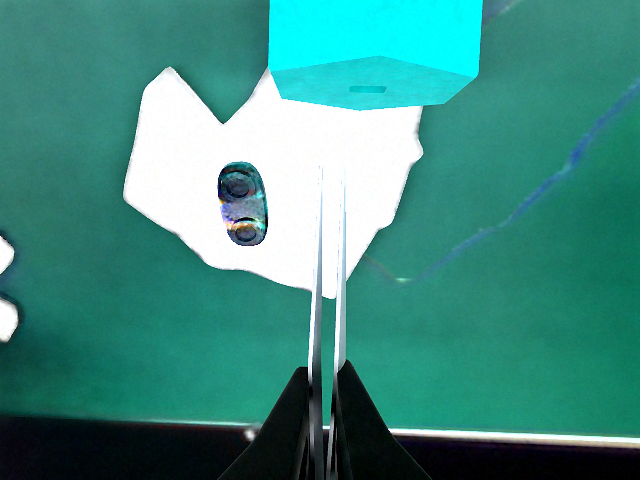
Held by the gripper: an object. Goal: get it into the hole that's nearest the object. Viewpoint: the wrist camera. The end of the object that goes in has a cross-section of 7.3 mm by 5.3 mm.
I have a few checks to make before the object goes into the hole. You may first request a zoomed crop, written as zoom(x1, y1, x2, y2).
zoom(160, 40, 450, 330)
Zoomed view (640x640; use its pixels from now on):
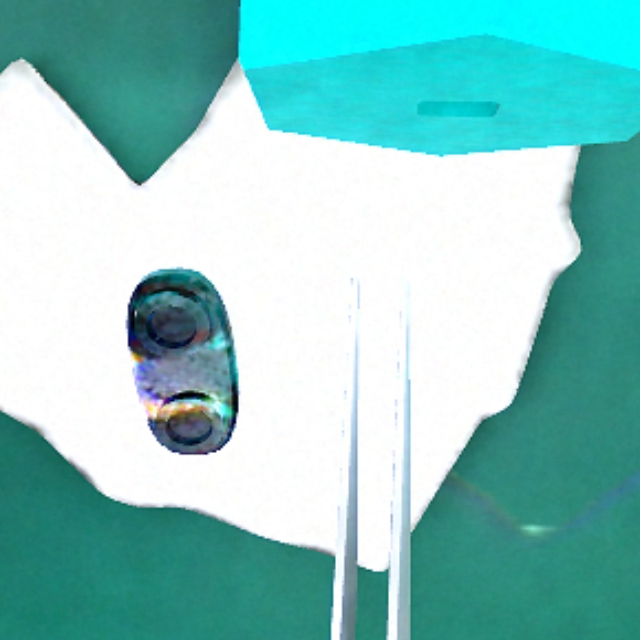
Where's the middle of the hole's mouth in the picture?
[457, 109]
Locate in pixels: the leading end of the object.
[380, 276]
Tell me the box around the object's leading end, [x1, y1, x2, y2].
[350, 276, 410, 276]
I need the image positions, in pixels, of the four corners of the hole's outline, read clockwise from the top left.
[418, 100], [502, 102], [494, 117], [415, 115]
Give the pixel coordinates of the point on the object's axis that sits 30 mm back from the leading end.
[372, 569]
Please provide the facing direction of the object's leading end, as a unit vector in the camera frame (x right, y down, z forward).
[0.02, -1.00, -0.07]
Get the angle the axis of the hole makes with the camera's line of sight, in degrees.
76°
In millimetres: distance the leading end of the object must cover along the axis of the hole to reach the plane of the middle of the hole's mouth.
17 mm
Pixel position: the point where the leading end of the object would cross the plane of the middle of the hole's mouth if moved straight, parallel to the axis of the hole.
[386, 108]
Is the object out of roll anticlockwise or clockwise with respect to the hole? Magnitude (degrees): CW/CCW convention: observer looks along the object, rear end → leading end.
Anticlockwise, 15°
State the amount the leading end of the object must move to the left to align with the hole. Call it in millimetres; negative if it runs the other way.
-7
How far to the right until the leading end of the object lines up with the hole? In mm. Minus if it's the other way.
+7
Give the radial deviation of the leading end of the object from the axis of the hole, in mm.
7 mm
